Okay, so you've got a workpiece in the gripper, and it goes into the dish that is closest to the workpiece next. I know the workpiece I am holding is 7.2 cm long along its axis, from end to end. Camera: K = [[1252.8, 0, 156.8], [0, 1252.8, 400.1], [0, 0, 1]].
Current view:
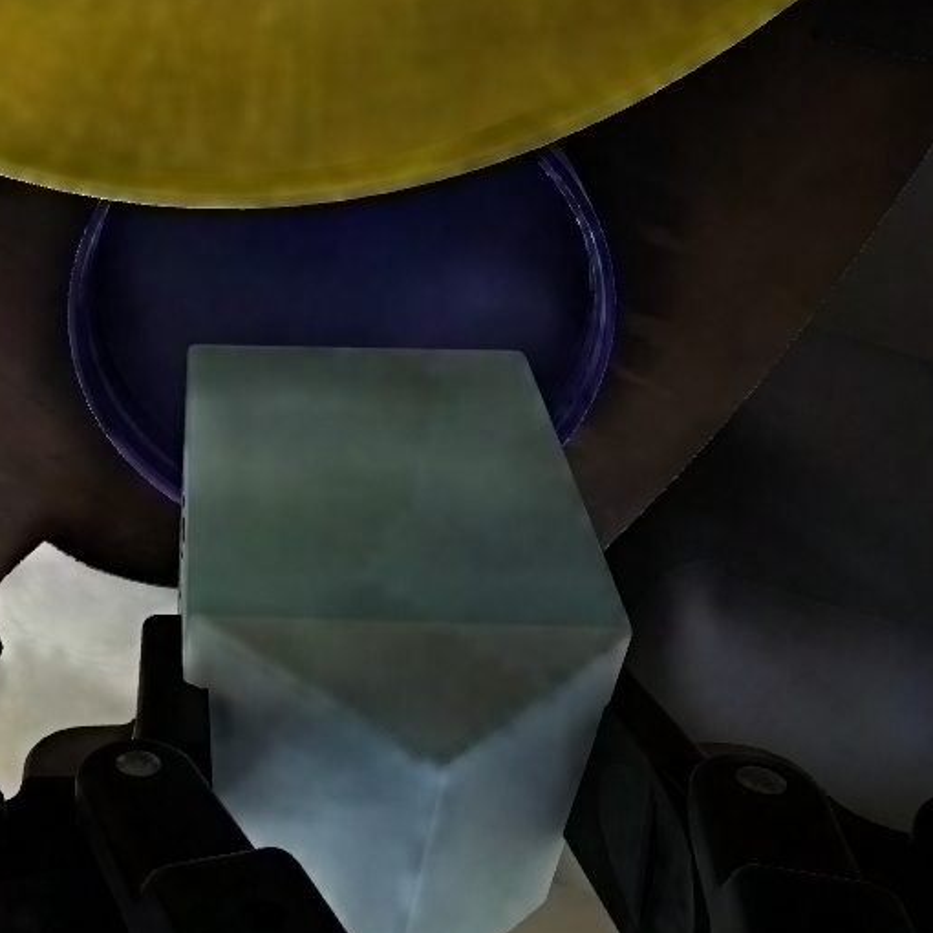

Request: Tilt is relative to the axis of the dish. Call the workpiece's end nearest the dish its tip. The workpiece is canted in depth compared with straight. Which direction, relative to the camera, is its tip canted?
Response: Toward the camera
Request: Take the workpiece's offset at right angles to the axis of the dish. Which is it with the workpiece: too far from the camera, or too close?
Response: Too far from the camera, 8 mm.
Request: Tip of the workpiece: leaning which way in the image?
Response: Left
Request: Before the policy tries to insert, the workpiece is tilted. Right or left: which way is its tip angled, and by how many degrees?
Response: Left, 6 degrees
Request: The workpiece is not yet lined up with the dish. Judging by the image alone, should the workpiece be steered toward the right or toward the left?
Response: Toward the left
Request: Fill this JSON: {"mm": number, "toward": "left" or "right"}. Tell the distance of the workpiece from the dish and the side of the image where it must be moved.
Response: {"mm": 2, "toward": "left"}
